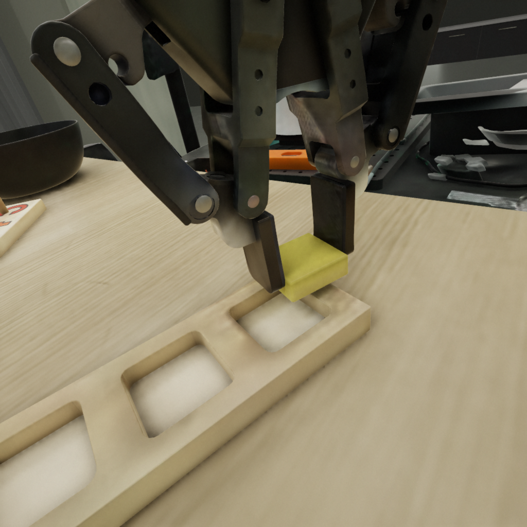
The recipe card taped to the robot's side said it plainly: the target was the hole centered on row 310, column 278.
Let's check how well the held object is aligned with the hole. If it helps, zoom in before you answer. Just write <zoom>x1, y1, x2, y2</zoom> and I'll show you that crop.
<zoom>160, 180, 440, 460</zoom>
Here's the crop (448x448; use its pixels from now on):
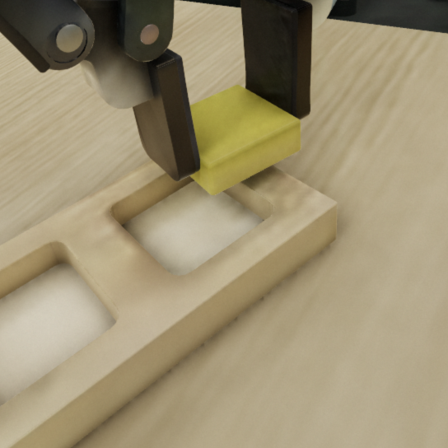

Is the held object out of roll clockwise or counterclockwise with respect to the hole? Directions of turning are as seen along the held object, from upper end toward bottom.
Clockwise

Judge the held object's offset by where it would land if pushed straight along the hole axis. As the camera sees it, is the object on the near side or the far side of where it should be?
the far side

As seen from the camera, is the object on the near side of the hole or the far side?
far

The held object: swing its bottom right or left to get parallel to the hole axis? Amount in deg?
0°

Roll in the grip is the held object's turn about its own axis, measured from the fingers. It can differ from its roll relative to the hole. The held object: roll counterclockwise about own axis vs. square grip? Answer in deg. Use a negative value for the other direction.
0

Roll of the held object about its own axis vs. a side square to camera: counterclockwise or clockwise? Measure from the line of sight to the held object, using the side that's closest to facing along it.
Counterclockwise

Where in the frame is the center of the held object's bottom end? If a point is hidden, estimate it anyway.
(228, 150)

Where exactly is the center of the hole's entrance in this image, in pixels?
(189, 208)

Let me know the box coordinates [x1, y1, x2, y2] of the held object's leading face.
[158, 111, 302, 198]

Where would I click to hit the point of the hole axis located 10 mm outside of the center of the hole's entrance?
(184, 181)

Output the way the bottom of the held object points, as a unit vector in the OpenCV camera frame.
[0.15, 0.82, 0.55]

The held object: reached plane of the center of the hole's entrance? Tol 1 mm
No

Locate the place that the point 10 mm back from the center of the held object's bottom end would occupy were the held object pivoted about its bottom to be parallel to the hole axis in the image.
(225, 122)

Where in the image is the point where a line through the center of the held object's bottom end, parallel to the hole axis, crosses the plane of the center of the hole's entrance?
(229, 165)
